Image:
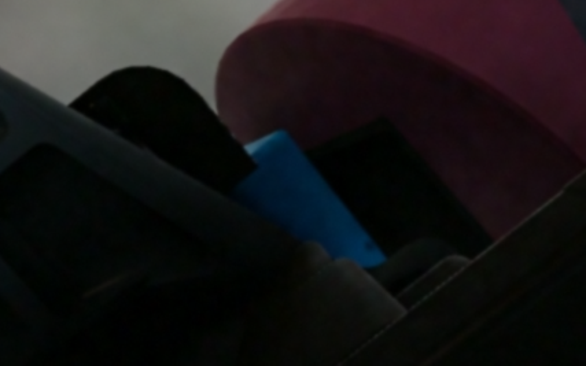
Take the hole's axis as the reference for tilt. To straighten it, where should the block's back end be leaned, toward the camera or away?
It should be leaned toward the camera.
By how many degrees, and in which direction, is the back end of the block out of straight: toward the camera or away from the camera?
7°, away from the camera
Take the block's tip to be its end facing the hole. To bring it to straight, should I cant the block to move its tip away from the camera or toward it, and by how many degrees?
Tip away from the camera, 7°
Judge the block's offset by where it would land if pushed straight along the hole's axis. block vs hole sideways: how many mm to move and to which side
18 mm, right
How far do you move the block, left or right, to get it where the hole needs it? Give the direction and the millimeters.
18 mm right
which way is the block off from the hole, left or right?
left
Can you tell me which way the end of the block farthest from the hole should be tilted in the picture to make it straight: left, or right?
Right
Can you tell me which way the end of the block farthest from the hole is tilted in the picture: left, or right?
Left
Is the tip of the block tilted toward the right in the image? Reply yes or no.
yes
